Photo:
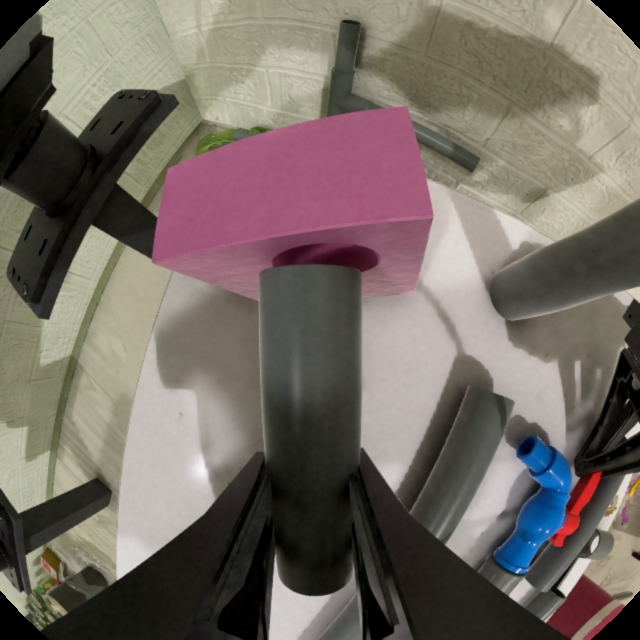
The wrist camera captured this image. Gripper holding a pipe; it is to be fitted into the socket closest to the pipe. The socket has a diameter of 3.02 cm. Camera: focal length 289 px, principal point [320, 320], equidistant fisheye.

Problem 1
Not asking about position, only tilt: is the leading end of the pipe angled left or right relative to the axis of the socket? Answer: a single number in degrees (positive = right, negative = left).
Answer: 1

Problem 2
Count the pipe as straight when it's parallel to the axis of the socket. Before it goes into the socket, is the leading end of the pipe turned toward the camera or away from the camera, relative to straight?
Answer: toward

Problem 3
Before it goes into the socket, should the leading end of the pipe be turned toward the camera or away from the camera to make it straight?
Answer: away

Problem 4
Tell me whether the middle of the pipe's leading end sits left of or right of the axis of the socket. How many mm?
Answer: Left, 4 mm

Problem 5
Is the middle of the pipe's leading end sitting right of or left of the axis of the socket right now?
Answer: Left

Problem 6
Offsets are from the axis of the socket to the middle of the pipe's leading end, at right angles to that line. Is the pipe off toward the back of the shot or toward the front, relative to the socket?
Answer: Toward the front
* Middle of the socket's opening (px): [326, 263]
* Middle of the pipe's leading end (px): [310, 273]
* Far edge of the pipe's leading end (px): [312, 279]
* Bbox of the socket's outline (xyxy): [271, 243, 380, 277]
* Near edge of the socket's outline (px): [327, 242]
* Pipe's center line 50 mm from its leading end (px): [312, 456]
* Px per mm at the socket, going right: 3.6
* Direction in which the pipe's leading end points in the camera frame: [-0.01, -1.00, -0.01]
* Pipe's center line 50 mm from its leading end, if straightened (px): [316, 466]
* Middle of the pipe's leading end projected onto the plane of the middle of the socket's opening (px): [310, 258]
